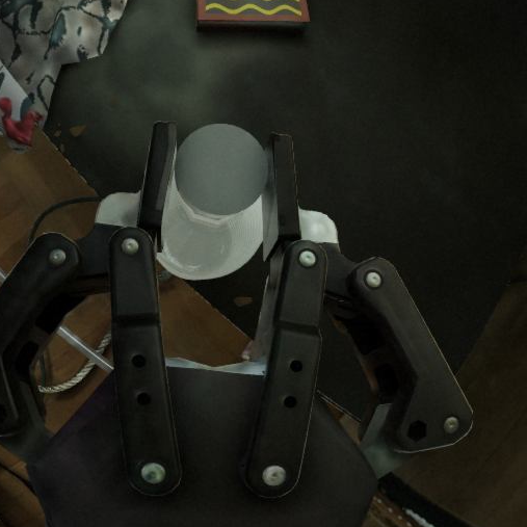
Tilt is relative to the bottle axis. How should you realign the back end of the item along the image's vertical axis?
Tilt it up

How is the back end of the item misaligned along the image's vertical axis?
Tilted down

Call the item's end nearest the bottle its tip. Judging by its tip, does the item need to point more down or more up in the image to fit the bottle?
down

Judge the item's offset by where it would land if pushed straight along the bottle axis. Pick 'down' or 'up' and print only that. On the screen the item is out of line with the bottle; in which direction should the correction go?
down

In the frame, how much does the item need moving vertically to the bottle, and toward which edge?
4.3 mm, toward the bottom edge

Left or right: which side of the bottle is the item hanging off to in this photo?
right
